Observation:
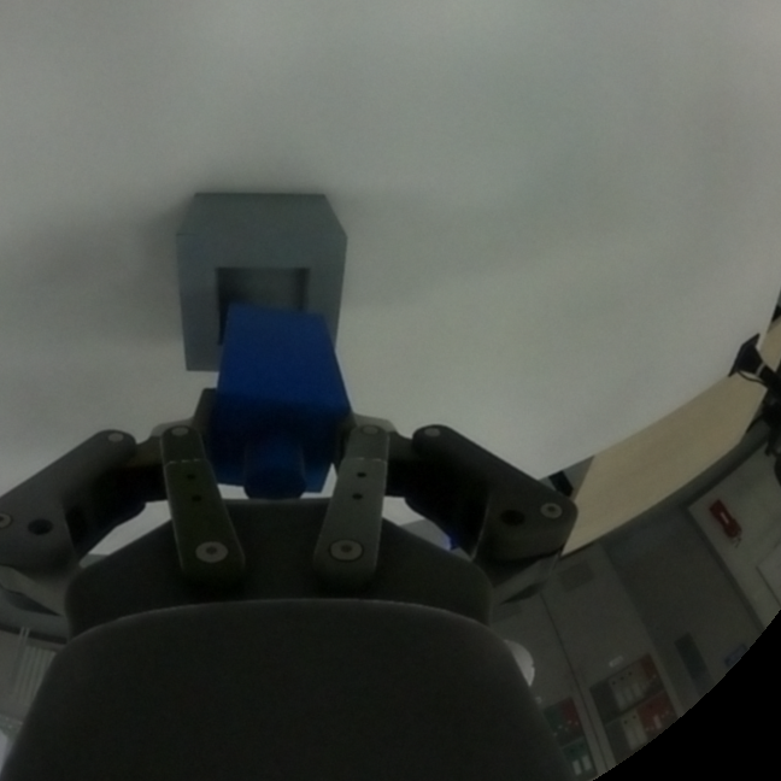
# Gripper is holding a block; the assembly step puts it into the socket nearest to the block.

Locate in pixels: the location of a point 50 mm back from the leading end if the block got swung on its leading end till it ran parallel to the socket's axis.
(274, 423)
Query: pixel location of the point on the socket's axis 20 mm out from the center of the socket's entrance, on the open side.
(262, 328)
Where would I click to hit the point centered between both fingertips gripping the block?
(272, 408)
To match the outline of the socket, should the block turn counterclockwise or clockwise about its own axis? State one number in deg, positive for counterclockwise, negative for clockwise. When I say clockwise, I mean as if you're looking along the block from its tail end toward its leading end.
7.9
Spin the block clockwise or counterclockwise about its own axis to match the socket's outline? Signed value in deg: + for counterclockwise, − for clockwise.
7.9
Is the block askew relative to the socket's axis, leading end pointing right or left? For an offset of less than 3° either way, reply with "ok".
ok
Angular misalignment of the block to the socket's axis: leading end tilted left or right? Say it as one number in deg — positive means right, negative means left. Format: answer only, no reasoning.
0.8
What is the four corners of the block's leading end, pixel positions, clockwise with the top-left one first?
(230, 301), (325, 314), (306, 391), (219, 380)
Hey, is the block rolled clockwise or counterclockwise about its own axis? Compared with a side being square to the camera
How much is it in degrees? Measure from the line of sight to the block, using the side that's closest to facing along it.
Clockwise, 10.8°
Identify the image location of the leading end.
(270, 349)
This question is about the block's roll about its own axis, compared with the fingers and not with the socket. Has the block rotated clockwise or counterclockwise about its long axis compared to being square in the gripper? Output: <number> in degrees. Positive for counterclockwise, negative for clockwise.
-9.4
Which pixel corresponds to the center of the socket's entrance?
(261, 308)
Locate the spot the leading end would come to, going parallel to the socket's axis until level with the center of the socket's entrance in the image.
(268, 308)
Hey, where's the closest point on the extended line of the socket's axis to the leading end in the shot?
(263, 350)
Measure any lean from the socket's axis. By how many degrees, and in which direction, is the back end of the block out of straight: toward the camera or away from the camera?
5.6°, toward the camera
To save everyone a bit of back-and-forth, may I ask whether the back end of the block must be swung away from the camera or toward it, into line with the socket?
Away
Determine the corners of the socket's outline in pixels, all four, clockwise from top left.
(214, 266), (310, 267), (304, 346), (217, 345)
